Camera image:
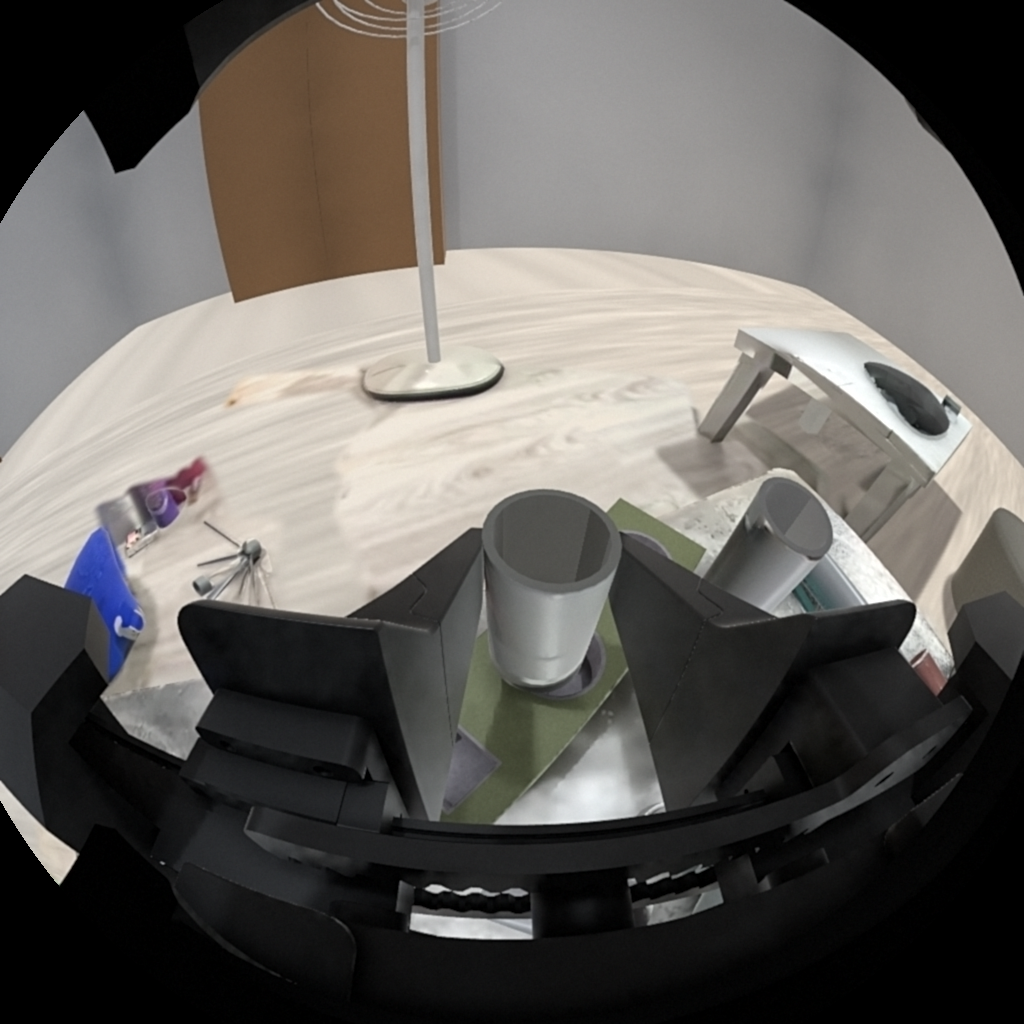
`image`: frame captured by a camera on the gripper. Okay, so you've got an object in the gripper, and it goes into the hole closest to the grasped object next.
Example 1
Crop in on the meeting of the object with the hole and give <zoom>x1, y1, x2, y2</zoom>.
<zoom>410, 490, 720, 800</zoom>
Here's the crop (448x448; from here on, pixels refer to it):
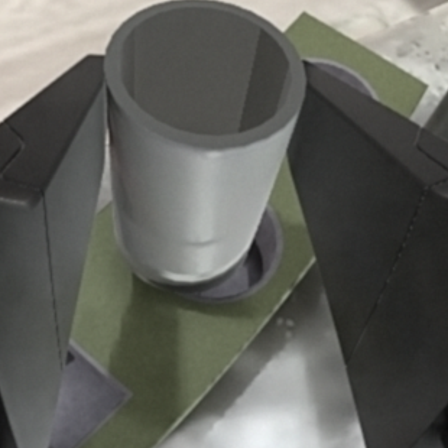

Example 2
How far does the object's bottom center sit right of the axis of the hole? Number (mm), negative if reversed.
-8

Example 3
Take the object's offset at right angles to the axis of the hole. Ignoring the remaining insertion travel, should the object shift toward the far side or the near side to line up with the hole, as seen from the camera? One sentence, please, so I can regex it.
It should shift toward the far side.

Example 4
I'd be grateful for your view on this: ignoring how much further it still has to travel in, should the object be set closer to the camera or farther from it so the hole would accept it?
farther

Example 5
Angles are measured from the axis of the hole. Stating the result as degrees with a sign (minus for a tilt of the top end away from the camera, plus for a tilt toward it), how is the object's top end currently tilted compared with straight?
-2°

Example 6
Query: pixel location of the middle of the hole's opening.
x=211, y=235

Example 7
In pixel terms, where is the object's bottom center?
x=181, y=232

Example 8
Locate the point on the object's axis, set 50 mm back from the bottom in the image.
x=199, y=110

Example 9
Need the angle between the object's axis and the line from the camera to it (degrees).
26°

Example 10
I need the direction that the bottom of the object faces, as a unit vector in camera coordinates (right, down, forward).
[-0.02, 0.71, 0.70]

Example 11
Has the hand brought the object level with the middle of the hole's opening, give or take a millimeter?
No

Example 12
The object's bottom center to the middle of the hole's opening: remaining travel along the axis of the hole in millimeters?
10 mm

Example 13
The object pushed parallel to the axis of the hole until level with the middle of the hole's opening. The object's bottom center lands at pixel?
x=179, y=247

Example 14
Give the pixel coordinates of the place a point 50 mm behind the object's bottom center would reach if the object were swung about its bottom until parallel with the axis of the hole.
x=197, y=119

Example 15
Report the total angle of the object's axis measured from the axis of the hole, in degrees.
2°

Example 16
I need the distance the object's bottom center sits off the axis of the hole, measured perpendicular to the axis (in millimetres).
9 mm
